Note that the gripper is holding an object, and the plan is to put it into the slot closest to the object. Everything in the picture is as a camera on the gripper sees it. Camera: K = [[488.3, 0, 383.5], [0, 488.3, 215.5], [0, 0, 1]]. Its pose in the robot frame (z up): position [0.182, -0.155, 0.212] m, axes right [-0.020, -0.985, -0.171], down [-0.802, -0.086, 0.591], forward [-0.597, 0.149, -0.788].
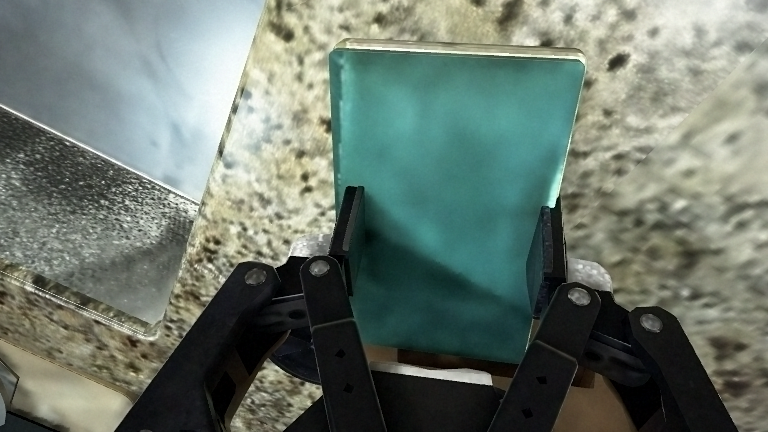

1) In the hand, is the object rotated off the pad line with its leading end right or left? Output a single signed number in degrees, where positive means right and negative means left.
0
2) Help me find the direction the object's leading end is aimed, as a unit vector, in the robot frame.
[-0.99, 0.01, 0.12]
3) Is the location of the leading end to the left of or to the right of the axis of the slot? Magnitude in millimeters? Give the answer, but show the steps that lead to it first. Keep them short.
Leading end at [432, 342], slot at [491, 355]
Gap along the axis ≈ 3.0 mm
Pushed straight in, it lands at [431, 346]
Its miss has a component of 60.1 px left
Scale that way ≈ 2.45 px/mm
Offset = 60.1 / 2.45 = 24.5 mm
So: 24.5 mm left
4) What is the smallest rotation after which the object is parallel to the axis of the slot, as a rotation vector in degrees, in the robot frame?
[0, -7, 0]
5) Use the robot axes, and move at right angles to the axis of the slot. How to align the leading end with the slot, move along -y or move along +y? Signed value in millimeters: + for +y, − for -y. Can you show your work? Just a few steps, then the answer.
Move right ≈ 24.6 mm, along [0.00, -1.00, 0.05]
Move to the far side ≈ 0.4 mm, along [0.00, -0.05, -1.00]
y: 24.6 × -1.0 + 0.4 × -0.05 = -24.6 mm
So: -24.6
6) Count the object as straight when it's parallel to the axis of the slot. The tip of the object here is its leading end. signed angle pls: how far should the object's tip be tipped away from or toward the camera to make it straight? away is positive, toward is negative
+7°
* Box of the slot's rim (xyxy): [390, 328, 594, 386]
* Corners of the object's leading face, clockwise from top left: [348, 321], [522, 342], [524, 365], [341, 342]
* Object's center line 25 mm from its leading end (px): [435, 295]
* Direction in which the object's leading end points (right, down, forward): [-0.01, 0.87, 0.50]
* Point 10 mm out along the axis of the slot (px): [494, 340]
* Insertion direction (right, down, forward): [0.02, 0.80, 0.60]
